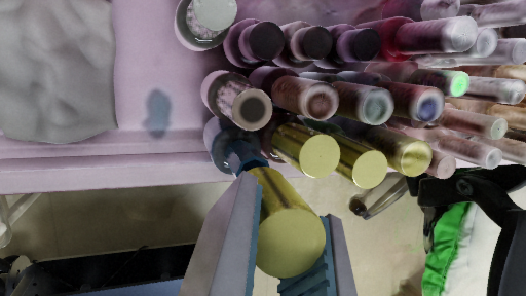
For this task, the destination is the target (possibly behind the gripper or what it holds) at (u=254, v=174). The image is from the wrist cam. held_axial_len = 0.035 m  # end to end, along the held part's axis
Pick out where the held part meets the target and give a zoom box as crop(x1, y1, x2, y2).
crop(180, 90, 350, 260)
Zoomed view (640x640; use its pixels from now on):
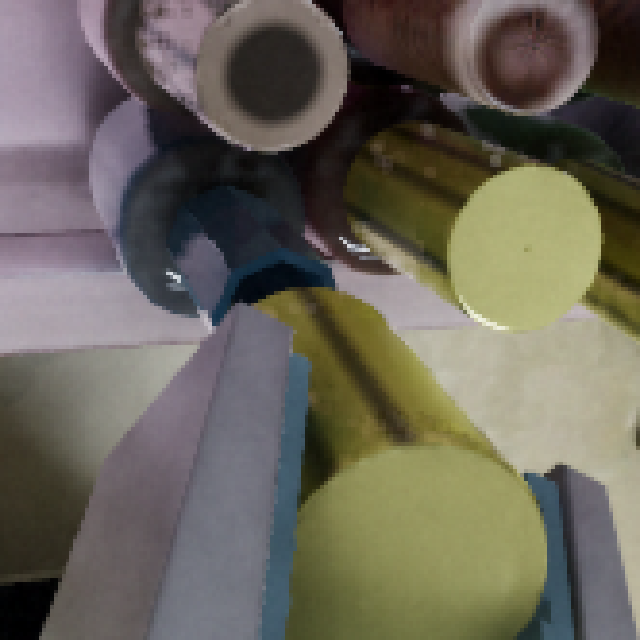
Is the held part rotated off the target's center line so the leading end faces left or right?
right
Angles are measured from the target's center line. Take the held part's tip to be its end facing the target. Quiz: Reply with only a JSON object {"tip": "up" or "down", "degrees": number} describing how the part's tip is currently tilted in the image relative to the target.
{"tip": "down", "degrees": 2}
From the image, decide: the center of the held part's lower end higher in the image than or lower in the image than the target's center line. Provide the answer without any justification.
higher
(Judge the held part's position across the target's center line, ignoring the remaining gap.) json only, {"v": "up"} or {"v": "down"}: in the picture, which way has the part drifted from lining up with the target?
{"v": "up"}
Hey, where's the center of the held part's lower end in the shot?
[304, 389]
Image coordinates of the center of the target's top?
[279, 316]
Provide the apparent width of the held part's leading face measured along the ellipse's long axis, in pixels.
217
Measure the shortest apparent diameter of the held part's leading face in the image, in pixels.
196
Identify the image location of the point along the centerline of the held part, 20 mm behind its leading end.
[356, 482]
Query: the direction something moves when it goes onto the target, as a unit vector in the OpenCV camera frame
[-0.28, -0.26, 0.92]
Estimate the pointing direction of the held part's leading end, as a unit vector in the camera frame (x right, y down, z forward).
[-0.22, -0.24, 0.95]
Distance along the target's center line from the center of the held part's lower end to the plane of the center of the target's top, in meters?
0.0233 m
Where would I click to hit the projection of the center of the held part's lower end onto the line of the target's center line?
[339, 396]
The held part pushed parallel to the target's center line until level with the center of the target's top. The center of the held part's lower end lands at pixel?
[249, 309]
